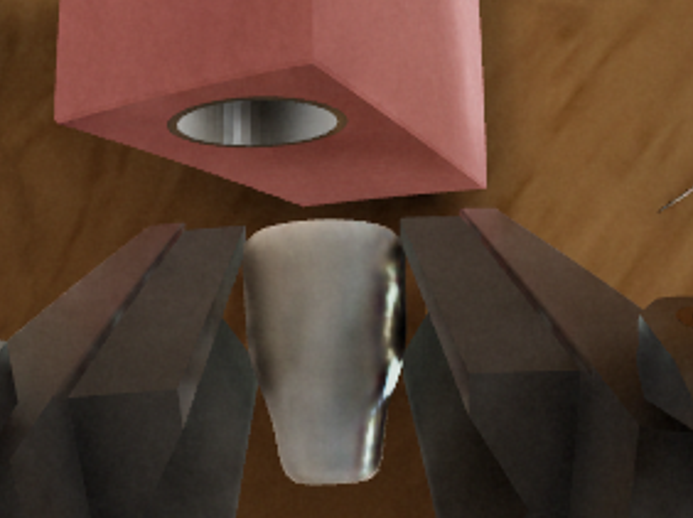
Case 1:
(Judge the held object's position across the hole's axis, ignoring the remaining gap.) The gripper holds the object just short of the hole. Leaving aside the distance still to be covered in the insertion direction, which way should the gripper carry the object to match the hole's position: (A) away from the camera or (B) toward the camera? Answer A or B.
A
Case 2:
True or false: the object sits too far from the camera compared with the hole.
False
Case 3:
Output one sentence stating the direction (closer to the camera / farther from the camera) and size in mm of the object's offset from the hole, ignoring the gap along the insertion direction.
The object is 6.3 mm closer to the camera.
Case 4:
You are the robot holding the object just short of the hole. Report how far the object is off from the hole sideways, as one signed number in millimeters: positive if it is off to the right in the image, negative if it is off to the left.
+8.0 mm
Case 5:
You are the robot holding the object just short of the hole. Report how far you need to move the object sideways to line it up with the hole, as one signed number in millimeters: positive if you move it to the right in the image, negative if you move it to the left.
-8.0 mm
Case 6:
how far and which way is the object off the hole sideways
8.0 mm right
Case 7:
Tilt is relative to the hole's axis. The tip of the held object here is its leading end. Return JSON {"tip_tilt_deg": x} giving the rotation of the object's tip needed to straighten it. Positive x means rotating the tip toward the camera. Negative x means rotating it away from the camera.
{"tip_tilt_deg": 4}
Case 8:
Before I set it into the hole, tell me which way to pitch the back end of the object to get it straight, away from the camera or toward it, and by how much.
Away from the camera by 4°
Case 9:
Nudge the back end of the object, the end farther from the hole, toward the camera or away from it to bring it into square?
Away from it
